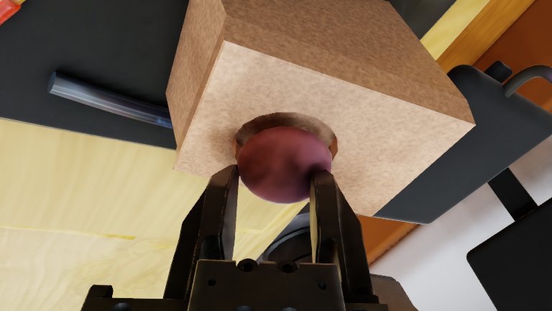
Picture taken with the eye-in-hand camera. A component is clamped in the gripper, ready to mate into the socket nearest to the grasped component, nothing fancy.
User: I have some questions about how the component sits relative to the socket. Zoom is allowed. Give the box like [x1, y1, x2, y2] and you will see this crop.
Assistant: [190, 60, 400, 270]
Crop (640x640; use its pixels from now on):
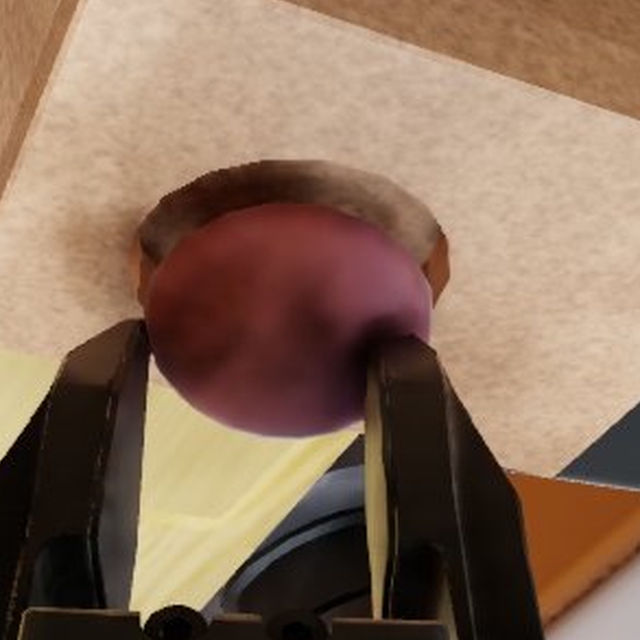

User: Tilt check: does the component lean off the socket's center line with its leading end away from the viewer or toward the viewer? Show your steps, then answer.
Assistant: Leading end at [288, 306]
10 mm back along its center line: [288, 357]
If it were straight, that would be at [288, 365]
The difference has a component of 7.0 px toward the viewer
At about 4.37 px/mm, that's 7.0 / 4.37 = 1.6 mm
Its back end leans asin(1.6 / 10) = 9° that way, so its leading end points away from the viewer
=> away

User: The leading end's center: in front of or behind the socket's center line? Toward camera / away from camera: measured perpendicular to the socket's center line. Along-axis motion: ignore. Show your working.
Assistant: Leading end at [288, 306], socket at [288, 272]
Gap along the axis ≈ 3.3 mm
Pushed straight in, it lands at [288, 287]
Its miss has a component of 15.3 px away from the viewer
Scale that way ≈ 4.54 px/mm
Offset = 15.3 / 4.54 = 3.4 mm
=> behind

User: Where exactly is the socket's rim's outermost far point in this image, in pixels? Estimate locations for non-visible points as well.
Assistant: [289, 366]

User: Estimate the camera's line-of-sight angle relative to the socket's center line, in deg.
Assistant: 51°

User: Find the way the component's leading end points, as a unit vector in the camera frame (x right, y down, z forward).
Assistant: [0.01, -0.67, 0.74]
